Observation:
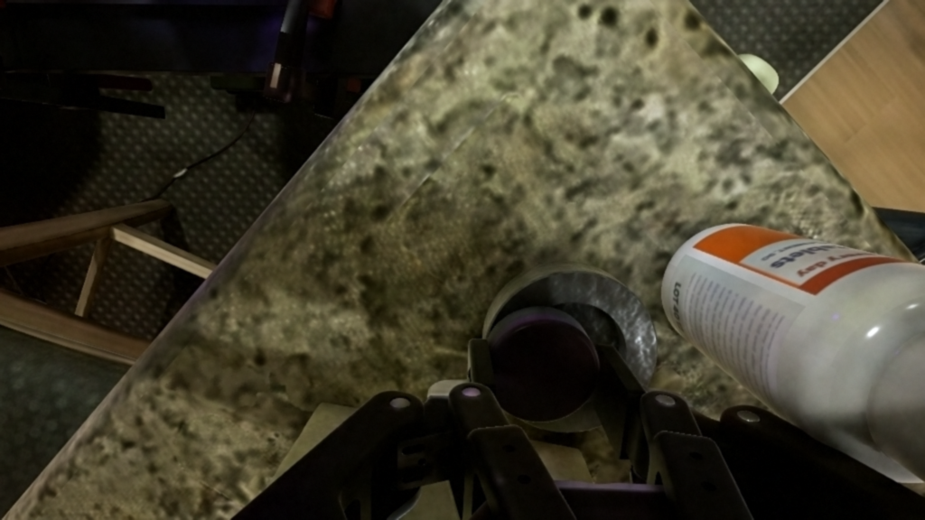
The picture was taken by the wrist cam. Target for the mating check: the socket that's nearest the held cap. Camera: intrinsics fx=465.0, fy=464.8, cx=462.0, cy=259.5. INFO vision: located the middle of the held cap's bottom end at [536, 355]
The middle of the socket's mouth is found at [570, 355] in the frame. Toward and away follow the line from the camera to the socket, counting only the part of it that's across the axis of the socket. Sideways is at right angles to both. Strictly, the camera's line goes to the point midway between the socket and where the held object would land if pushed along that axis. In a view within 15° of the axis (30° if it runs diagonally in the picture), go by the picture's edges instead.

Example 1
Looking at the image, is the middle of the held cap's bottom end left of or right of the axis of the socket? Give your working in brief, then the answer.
Leading end at [536, 355], socket at [570, 355]
Gap along the axis ≈ 1.4 mm
Pushed straight in, it lands at [535, 354]
Its miss has a component of 31.4 px left
Scale that way ≈ 2.7 px/mm
Offset = 31.4 / 2.7 = 11.6 mm
So: Left
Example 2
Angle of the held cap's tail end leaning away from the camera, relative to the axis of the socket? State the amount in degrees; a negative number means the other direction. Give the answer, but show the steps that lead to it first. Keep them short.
If it were straight, the held cap would be seen about 25° from end-on
It's seen about 29° from end-on
Its tail end leans 29 - 25 = 4° away from the camera, so its leading end points toward the camera
So: +4
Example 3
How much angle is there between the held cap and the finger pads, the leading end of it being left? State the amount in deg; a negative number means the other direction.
+1
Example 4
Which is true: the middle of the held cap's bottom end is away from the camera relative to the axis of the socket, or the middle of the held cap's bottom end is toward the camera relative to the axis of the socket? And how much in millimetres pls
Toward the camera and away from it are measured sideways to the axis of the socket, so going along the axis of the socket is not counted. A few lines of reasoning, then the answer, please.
Leading end at [536, 355], socket at [570, 355]
Gap along the axis ≈ 1.4 mm
Pushed straight in, it lands at [535, 354]
Its miss has a component of 14.5 px toward the camera
Scale that way ≈ 2.5 px/mm
Offset = 14.5 / 2.5 = 5.8 mm
So: 5.8 mm toward
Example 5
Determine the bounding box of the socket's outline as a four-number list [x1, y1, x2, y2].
[515, 302, 626, 405]
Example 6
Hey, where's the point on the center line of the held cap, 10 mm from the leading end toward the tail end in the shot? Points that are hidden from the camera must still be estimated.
[541, 369]
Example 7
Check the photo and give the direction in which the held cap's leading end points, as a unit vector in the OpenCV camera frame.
[-0.02, -0.27, 0.96]
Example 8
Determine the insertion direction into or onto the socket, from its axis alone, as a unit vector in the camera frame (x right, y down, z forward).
[0.01, -0.21, 0.98]
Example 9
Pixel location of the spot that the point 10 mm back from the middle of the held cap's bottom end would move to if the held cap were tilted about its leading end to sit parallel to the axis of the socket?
[540, 367]
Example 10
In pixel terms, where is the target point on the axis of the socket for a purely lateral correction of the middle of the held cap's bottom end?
[571, 357]
